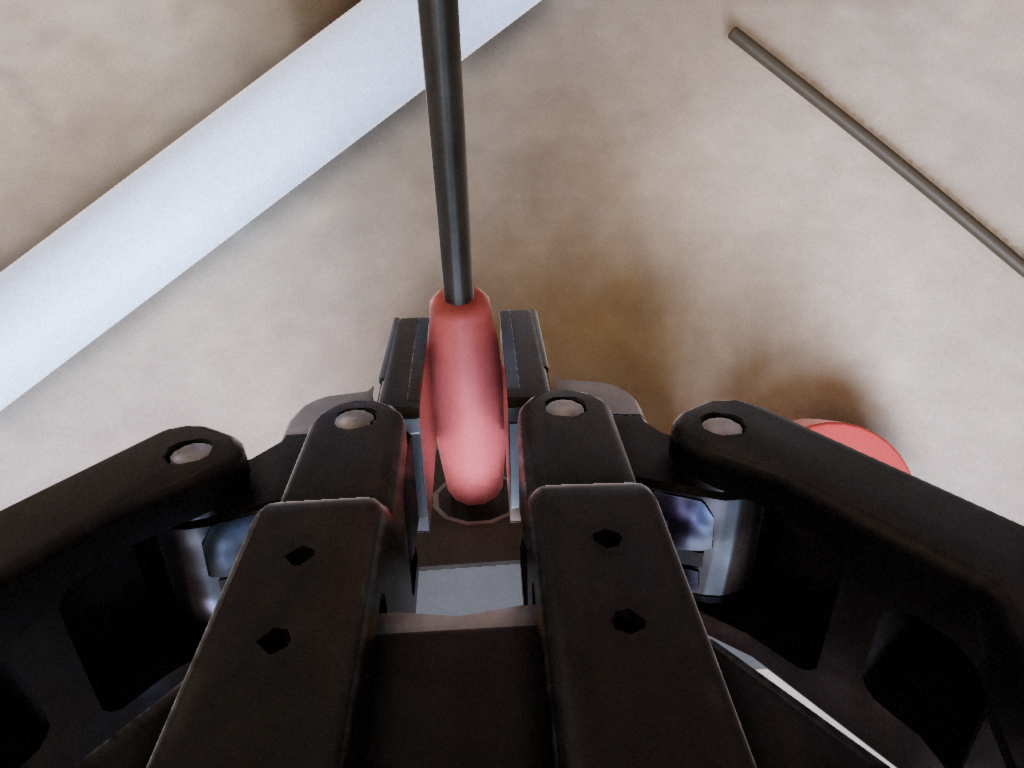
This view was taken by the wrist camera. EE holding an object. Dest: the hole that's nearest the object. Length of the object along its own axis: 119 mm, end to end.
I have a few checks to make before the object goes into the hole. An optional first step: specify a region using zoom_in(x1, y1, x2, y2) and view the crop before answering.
zoom_in(290, 270, 650, 630)
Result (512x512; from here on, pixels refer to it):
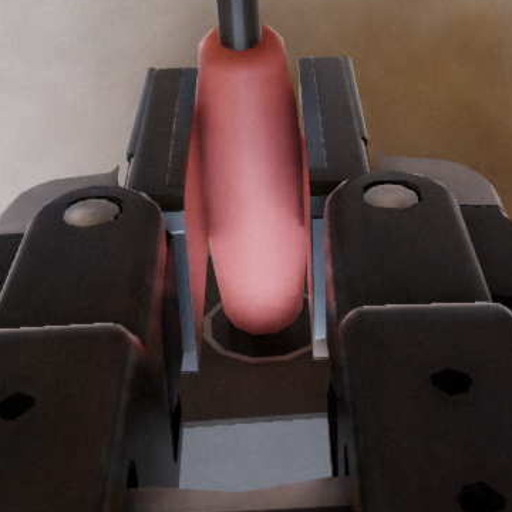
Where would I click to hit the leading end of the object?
(263, 309)
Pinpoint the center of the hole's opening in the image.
(267, 322)
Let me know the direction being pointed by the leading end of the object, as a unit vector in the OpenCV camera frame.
[0.01, 0.72, 0.70]
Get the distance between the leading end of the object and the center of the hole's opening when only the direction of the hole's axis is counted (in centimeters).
0.3
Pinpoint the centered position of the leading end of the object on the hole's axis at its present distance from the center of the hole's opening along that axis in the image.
(266, 307)
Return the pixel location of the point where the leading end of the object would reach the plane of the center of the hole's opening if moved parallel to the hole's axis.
(264, 325)
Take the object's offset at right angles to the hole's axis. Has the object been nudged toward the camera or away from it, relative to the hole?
Toward it
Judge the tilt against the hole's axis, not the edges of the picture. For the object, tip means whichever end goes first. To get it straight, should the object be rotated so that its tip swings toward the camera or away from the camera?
Toward the camera
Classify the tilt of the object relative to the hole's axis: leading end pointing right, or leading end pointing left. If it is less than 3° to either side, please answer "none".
none
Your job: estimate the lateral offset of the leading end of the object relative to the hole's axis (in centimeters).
0.1
